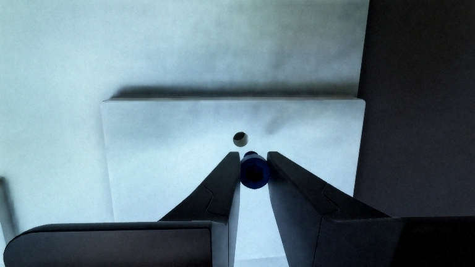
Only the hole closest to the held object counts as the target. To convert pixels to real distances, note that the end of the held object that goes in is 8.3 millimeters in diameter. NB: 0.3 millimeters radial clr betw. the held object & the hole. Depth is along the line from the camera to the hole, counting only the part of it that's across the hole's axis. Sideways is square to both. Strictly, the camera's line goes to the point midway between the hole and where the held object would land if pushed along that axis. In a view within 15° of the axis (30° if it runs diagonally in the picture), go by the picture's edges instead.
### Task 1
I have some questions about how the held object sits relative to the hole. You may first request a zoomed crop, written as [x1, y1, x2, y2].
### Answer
[220, 110, 320, 210]
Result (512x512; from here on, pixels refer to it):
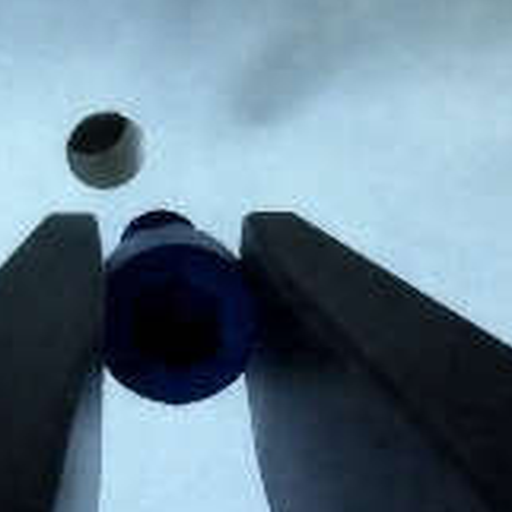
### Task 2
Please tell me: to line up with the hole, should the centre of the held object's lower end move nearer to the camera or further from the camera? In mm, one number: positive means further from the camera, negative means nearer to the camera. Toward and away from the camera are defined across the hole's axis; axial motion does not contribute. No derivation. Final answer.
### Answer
-5.0
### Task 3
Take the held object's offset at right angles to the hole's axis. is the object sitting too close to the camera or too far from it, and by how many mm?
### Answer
too far from the camera, 5.0 mm
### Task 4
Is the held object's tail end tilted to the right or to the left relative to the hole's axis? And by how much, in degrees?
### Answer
3° left
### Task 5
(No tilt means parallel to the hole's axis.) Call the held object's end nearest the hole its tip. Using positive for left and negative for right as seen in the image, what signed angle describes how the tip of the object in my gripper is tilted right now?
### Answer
-3°
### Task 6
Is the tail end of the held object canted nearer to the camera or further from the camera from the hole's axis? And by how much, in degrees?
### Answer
11° nearer
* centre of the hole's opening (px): x=106, y=150
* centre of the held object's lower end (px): x=160, y=249
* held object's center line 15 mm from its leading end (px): x=168, y=285
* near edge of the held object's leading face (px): x=141, y=212
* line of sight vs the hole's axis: 18°
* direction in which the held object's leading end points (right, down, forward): [0.01, -0.11, 0.99]
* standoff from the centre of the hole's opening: 20.7 mm
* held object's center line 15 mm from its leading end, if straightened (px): x=190, y=309
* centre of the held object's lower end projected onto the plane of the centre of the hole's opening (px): x=127, y=187
